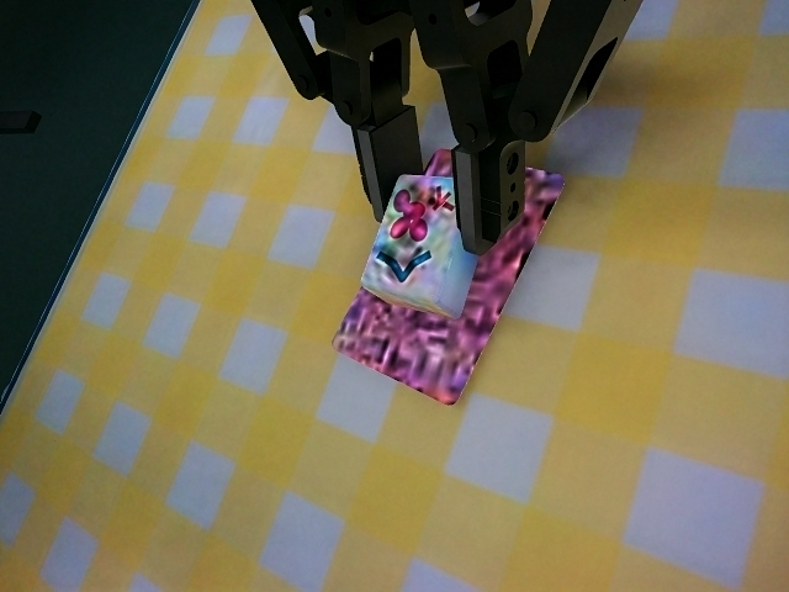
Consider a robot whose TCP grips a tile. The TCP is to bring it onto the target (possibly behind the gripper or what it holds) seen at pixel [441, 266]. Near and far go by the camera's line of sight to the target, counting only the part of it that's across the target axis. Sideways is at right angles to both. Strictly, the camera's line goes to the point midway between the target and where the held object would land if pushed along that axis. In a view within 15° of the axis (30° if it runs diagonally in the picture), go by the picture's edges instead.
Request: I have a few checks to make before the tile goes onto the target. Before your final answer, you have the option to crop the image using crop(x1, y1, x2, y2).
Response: crop(230, 132, 690, 592)
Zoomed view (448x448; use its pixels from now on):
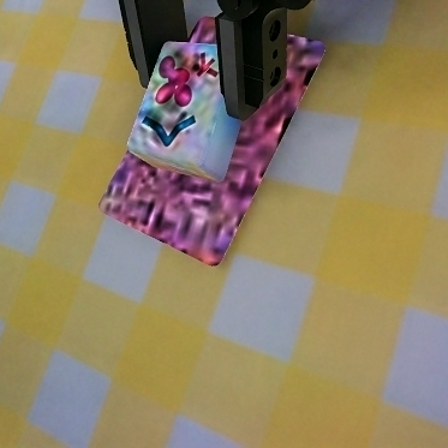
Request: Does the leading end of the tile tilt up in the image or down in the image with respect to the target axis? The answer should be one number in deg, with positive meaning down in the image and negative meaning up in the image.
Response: 0
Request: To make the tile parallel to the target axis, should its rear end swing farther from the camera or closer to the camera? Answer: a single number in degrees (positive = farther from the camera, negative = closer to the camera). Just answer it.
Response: 0
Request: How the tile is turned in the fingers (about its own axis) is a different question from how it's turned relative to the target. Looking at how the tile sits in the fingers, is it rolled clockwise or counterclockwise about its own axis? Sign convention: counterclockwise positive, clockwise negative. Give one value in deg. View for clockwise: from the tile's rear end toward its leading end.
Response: 9
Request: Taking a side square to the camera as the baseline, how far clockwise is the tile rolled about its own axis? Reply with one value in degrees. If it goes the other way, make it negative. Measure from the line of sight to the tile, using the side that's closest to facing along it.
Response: -29
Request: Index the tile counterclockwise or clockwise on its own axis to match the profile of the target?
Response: Clockwise
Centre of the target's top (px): (205, 130)
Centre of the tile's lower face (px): (205, 121)
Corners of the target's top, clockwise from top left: (197, 12), (329, 42), (215, 274), (95, 208)
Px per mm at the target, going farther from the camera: 2.3
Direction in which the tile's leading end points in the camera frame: [0.47, 0.32, 0.82]
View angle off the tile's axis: 34 degrees
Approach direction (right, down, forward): [0.47, 0.33, 0.82]
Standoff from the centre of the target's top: 3.5 mm
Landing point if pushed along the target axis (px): (208, 124)
